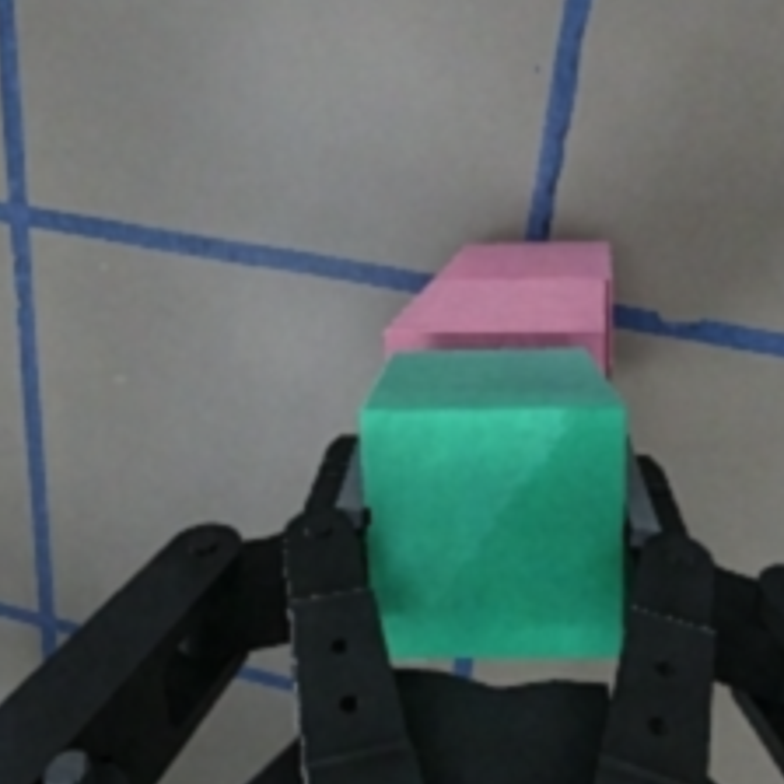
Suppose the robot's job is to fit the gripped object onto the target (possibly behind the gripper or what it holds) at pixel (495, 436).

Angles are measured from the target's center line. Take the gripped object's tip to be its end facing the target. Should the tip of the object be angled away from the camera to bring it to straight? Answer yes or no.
no
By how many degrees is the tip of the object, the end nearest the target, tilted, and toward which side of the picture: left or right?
7° to the left
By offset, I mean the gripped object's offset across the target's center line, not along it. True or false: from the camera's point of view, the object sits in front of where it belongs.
True
